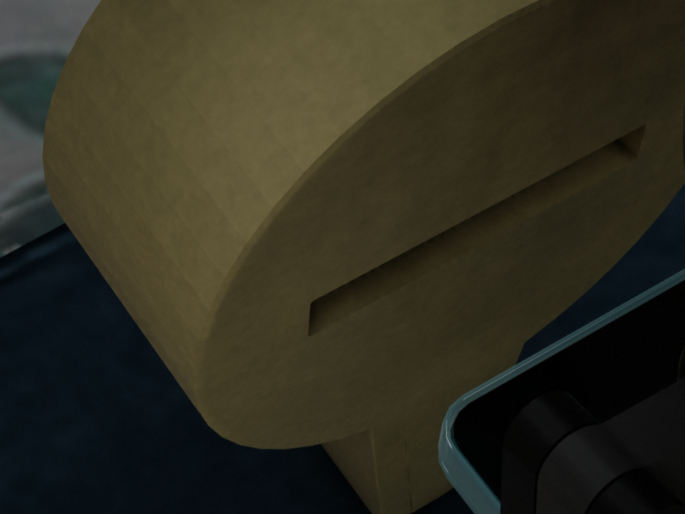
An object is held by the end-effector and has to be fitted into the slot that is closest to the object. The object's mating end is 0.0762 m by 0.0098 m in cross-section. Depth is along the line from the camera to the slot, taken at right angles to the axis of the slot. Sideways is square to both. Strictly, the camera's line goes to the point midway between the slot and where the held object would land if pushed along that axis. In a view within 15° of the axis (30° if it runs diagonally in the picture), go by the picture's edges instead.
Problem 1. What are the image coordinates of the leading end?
(583, 336)
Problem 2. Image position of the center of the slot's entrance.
(480, 228)
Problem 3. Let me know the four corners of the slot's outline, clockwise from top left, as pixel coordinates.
(310, 302), (647, 123), (636, 160), (307, 337)
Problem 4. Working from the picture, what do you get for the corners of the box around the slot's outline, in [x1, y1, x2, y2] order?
[307, 123, 647, 337]
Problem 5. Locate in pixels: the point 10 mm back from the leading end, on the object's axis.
(616, 374)
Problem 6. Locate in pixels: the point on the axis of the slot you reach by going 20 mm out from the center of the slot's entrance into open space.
(542, 303)
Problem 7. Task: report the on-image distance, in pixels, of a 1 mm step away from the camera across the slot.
2.1
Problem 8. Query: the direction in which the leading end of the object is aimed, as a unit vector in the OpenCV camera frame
[-0.56, -0.70, 0.45]
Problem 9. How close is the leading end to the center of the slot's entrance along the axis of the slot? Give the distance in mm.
27 mm
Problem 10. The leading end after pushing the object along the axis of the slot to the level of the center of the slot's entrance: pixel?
(499, 234)
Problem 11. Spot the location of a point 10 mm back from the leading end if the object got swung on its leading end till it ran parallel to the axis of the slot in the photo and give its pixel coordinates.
(616, 375)
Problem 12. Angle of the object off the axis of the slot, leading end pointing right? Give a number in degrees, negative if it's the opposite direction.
-0.7
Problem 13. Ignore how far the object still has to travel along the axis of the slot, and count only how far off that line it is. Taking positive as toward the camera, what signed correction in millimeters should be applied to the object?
+8 mm
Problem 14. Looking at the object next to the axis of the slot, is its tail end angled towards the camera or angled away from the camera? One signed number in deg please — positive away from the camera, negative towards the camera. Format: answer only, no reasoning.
-0.7
